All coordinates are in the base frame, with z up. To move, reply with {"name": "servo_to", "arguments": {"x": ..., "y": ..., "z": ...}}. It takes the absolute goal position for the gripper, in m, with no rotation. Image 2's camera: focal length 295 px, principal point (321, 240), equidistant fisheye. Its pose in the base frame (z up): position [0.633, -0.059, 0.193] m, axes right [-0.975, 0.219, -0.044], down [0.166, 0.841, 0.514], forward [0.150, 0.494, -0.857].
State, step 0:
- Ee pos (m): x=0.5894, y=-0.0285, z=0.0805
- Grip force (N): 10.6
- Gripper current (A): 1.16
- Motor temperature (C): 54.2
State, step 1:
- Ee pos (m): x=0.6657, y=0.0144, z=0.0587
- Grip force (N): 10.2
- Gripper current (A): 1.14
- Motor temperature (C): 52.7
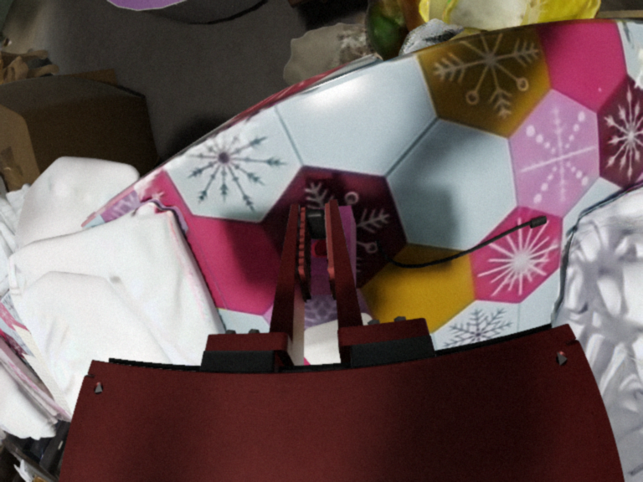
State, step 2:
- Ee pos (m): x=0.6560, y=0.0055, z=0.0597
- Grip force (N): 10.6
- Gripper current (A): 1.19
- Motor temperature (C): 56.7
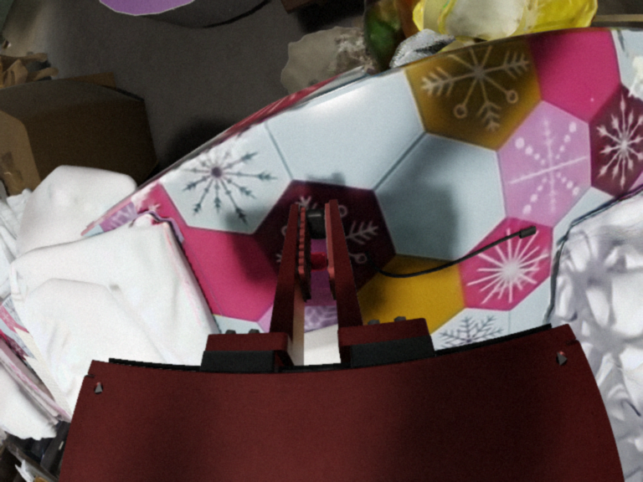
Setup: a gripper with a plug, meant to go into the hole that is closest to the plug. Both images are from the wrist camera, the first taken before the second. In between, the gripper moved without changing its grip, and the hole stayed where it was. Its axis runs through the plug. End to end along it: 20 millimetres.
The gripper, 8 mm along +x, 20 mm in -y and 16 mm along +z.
{"name": "servo_to", "arguments": {"x": 0.6640, "y": -0.0145, "z": 0.0757}}
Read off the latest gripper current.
1.19 A
